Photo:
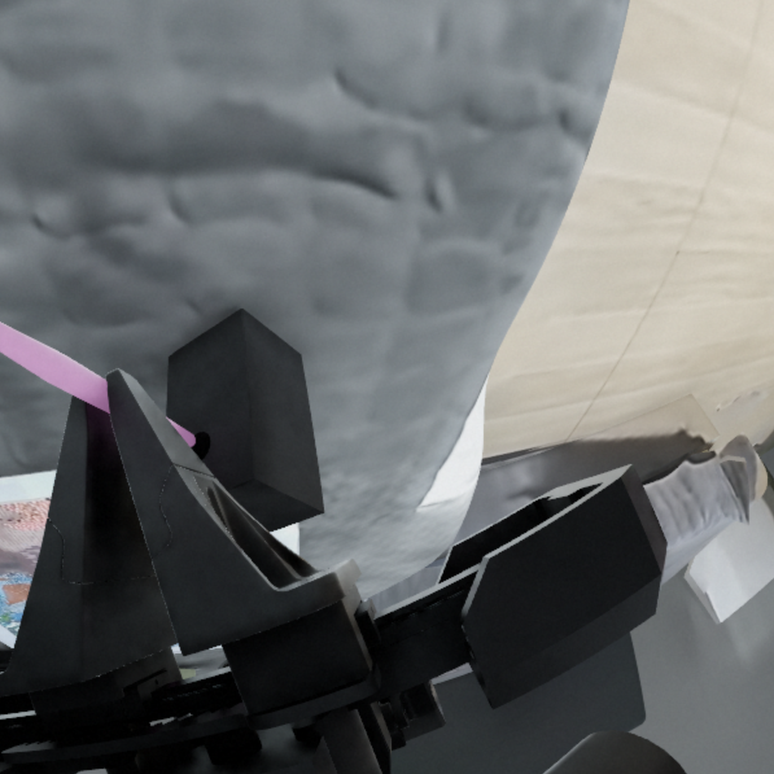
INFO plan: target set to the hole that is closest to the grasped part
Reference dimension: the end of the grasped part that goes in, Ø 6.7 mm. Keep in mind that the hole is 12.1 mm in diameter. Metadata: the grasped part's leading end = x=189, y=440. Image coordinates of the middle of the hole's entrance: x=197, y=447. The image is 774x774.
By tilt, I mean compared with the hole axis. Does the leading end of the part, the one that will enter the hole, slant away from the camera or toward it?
away

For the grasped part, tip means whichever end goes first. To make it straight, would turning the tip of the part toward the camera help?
Yes

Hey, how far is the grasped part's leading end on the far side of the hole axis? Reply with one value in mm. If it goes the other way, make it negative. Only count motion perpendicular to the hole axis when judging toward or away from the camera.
+4

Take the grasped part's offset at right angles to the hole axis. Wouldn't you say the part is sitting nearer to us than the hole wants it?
No

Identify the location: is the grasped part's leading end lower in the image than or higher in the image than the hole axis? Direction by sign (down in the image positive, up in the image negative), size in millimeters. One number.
-1

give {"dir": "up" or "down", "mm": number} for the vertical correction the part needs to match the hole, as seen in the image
{"dir": "down", "mm": 1}
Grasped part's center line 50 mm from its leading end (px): x=120, y=404
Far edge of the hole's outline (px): x=188, y=442
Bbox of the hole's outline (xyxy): [185, 431, 210, 463]
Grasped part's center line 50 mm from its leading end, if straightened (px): x=73, y=377
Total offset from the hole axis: 4 mm
